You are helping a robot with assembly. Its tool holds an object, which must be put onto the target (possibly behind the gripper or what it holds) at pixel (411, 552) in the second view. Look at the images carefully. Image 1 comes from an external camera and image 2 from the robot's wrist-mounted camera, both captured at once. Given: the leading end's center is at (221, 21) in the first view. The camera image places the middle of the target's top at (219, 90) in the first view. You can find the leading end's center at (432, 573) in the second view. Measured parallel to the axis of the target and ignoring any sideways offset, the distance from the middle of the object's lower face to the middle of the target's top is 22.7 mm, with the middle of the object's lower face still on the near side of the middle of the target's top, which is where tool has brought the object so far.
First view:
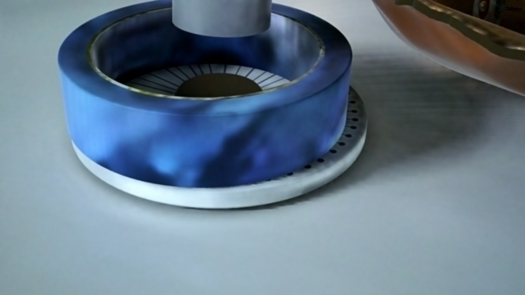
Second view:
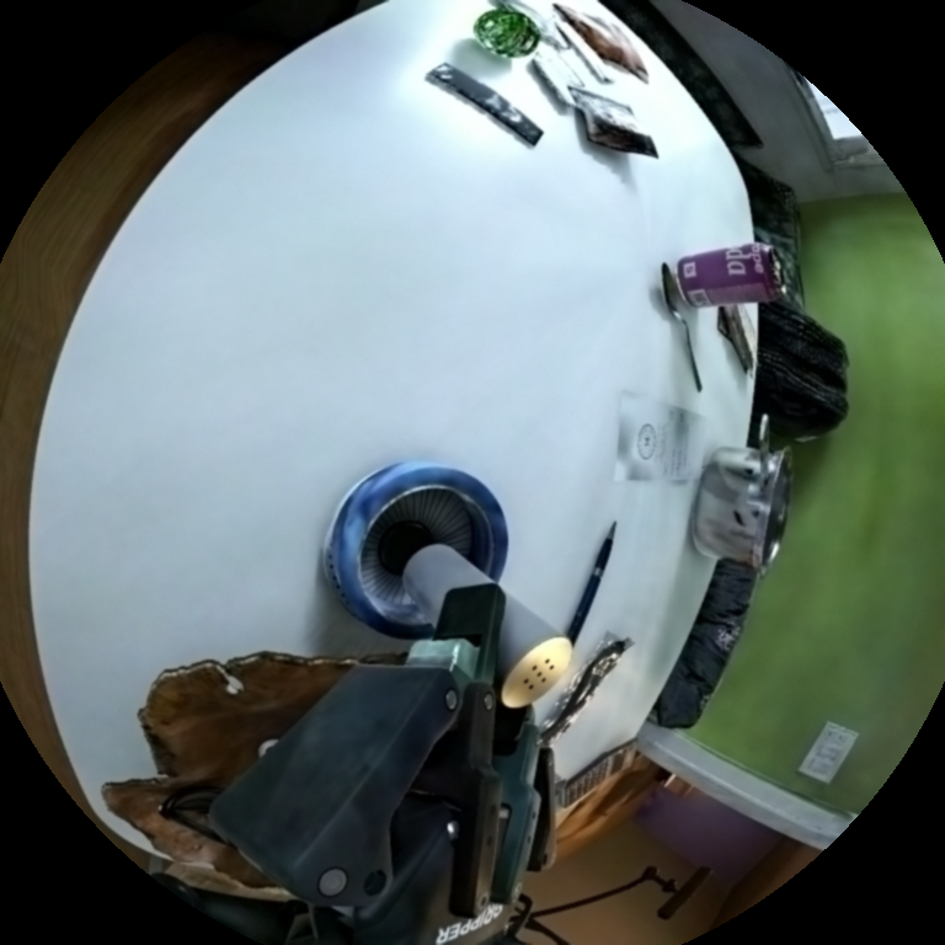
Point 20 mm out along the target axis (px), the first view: (218, 34)
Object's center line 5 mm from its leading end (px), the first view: (222, 6)
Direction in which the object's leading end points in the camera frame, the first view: [-0.06, 0.89, 0.45]
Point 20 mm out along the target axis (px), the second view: (425, 566)
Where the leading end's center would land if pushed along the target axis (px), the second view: (415, 557)
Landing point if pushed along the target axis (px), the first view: (222, 85)
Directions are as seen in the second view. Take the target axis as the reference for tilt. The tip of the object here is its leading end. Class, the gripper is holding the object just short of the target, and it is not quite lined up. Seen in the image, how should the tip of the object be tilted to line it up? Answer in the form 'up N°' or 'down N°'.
down 5.0°
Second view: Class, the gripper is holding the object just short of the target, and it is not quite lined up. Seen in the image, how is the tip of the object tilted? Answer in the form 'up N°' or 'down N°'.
up 5.0°
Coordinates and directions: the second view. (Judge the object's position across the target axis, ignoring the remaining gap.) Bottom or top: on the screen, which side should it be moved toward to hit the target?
top
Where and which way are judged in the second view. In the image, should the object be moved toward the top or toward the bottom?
Top
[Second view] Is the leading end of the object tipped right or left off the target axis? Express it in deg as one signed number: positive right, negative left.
-1.9
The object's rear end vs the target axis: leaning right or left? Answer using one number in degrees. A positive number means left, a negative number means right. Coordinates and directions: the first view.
-2.6
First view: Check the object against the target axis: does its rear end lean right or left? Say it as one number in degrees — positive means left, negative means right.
-2.6
